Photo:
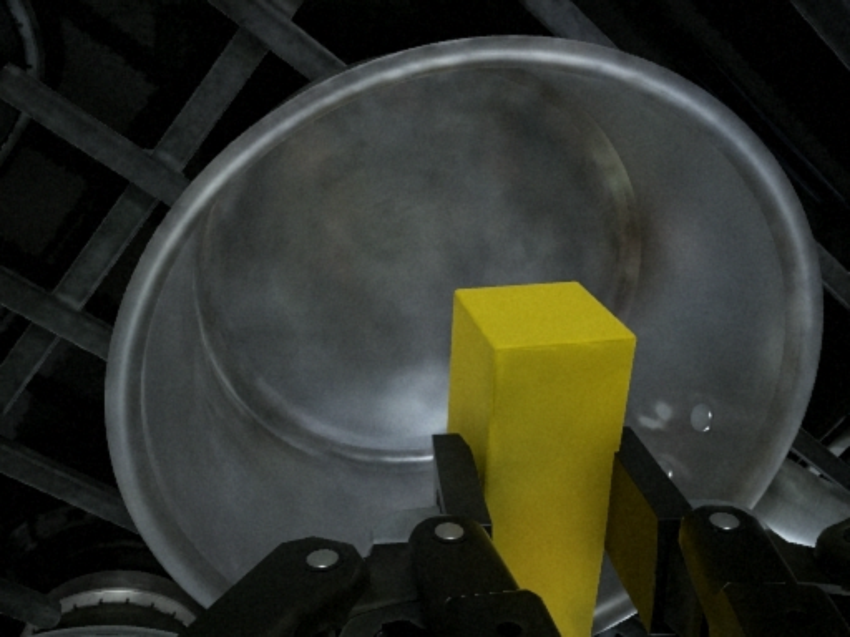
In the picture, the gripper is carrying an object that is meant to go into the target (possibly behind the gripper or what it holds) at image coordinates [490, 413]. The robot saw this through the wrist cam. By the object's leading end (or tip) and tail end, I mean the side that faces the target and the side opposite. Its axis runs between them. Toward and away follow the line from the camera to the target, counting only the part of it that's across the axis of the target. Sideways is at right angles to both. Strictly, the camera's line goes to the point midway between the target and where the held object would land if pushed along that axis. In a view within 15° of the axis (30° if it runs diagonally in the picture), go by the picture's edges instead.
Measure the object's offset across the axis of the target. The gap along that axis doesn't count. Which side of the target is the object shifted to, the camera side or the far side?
The far side, 9 mm.
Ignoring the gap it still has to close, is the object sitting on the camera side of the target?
No
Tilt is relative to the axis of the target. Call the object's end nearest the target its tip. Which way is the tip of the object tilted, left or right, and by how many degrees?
Left, 3.6 degrees
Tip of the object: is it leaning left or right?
Left.
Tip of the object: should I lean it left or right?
Right.
